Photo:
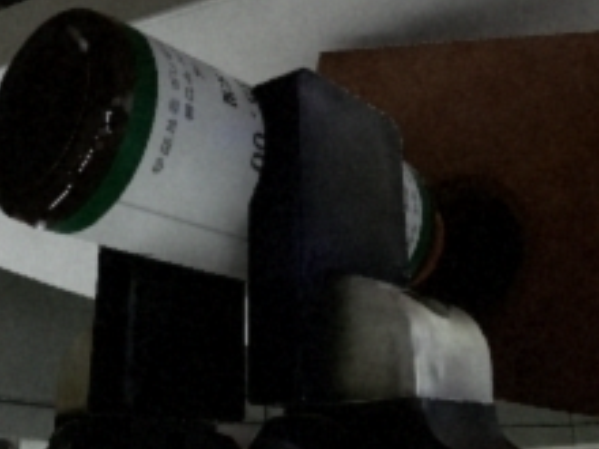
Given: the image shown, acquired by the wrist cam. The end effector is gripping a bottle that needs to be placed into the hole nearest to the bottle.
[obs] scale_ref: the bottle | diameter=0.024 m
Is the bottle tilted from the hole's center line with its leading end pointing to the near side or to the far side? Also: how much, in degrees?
far side, 1°

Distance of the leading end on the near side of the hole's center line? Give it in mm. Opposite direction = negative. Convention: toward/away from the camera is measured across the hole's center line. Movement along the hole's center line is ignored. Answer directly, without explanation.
4.8

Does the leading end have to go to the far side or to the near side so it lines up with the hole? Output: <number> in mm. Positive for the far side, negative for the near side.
4.8

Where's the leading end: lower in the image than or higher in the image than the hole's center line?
lower

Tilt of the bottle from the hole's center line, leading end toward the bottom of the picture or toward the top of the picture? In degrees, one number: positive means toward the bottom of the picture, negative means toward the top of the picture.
-2

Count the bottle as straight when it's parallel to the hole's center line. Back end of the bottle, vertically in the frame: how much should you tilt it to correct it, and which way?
2°, up

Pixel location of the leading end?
(402, 241)

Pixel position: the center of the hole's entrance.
(458, 252)

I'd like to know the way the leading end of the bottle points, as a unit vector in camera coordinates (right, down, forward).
[0.63, 0.28, 0.72]

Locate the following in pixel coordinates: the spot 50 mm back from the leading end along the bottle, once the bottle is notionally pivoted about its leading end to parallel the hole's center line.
(180, 147)

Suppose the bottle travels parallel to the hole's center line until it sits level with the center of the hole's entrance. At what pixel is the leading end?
(473, 270)

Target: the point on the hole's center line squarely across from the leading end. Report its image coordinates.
(386, 220)
